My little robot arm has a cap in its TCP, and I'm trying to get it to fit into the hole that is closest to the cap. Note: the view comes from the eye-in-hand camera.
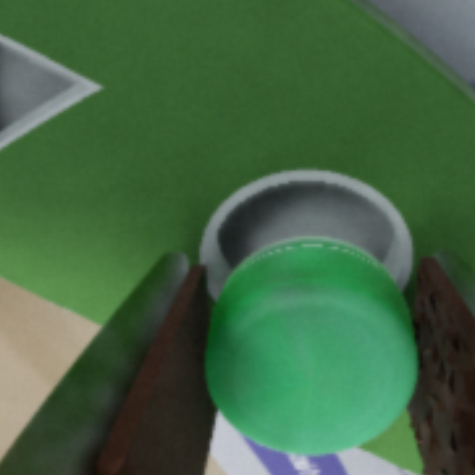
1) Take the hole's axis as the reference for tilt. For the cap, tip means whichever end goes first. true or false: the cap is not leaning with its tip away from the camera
false
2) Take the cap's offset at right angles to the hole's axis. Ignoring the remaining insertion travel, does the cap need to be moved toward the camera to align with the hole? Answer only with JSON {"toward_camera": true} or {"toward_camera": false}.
{"toward_camera": true}
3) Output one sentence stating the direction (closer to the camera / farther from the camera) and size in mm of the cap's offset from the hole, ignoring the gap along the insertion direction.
The cap is 4 mm farther from the camera.
